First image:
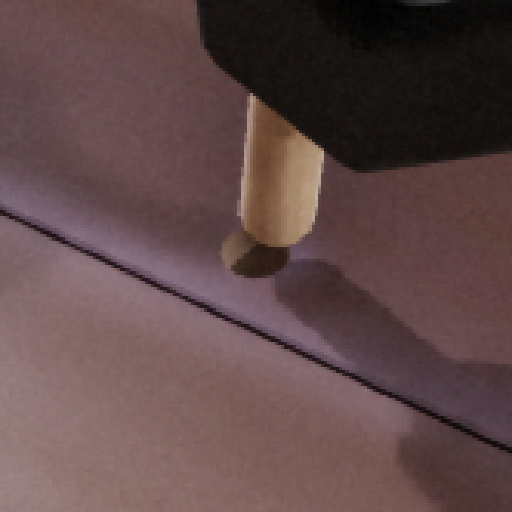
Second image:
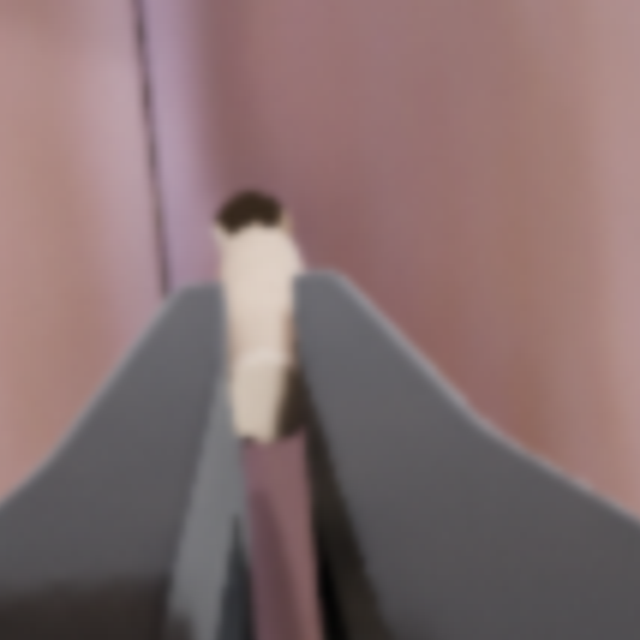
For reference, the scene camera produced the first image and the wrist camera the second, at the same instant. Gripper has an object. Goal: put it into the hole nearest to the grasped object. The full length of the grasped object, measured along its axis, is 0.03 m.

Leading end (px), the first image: [276, 221]
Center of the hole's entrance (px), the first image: [255, 251]
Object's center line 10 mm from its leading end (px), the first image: [285, 137]
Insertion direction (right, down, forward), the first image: [0.08, 0.67, 0.74]
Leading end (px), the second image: [259, 261]
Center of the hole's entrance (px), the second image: [252, 229]
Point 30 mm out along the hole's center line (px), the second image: [261, 297]
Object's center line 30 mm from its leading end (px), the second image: [266, 400]
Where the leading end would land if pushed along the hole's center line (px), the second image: [258, 253]
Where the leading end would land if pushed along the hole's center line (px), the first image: [277, 257]

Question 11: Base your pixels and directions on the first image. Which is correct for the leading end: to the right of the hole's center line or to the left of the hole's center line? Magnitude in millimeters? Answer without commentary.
Right, 2 mm

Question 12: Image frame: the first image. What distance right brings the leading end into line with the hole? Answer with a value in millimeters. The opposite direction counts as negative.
-2

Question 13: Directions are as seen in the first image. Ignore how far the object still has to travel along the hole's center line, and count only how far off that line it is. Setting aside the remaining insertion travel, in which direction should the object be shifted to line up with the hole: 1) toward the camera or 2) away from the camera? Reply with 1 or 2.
2

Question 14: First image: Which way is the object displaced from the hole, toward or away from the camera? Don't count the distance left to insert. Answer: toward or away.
toward

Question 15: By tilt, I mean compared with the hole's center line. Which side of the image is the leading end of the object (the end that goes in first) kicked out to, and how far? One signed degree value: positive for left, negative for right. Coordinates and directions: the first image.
5°
